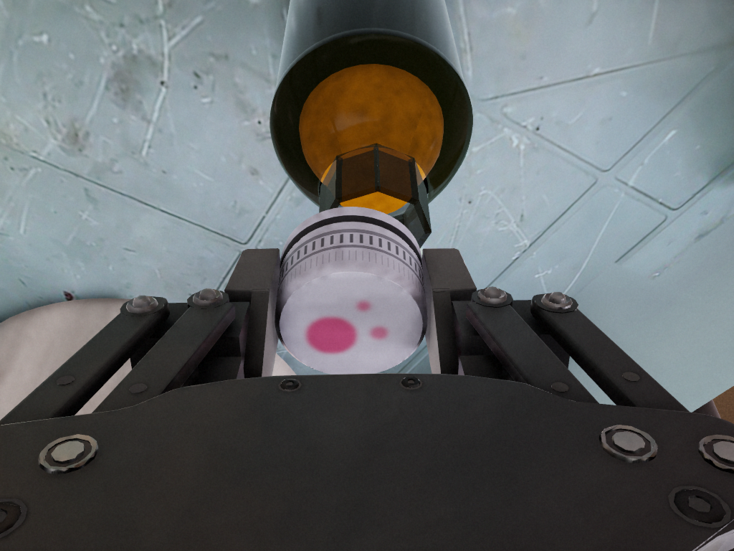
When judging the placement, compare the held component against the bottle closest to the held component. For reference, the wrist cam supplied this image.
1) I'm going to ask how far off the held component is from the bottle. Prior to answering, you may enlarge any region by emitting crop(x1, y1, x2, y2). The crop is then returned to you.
crop(210, 110, 510, 410)
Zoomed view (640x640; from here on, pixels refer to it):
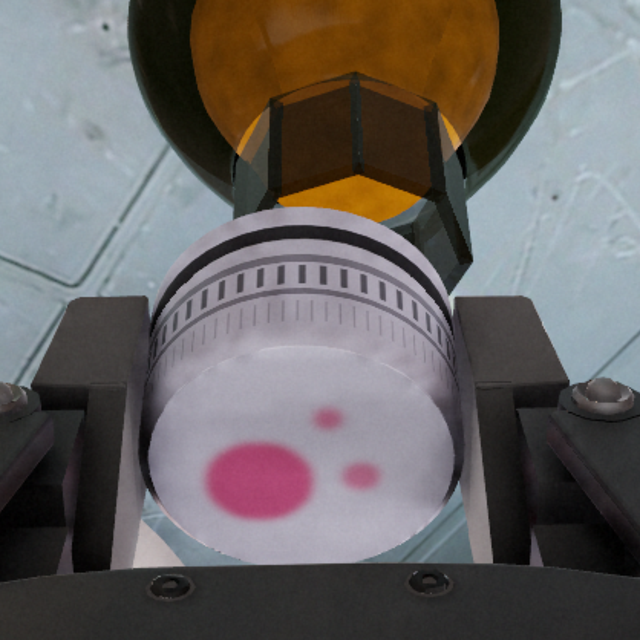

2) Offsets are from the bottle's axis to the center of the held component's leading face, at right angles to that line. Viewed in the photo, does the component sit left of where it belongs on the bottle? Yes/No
Yes

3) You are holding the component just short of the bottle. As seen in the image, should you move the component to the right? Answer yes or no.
Yes

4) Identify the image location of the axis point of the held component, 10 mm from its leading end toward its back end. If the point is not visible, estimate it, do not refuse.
(302, 400)

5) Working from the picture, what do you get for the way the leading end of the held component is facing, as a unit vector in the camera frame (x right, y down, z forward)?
[-0.01, -0.63, 0.77]

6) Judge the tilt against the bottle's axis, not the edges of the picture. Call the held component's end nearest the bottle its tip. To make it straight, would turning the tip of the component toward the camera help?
Yes

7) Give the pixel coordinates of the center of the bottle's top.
(352, 257)

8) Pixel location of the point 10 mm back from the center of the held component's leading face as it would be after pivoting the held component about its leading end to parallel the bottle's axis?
(302, 408)

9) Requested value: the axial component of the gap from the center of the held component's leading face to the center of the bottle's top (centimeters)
0.70

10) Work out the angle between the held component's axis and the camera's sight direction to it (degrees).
38

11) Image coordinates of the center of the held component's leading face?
(302, 332)

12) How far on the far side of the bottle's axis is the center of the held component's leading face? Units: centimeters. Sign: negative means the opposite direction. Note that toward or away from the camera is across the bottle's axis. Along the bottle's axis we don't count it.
0.34

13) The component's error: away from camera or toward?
Away from the camera.

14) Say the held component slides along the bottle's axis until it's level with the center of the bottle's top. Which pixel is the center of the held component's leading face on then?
(302, 284)

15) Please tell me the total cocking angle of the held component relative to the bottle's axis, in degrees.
6
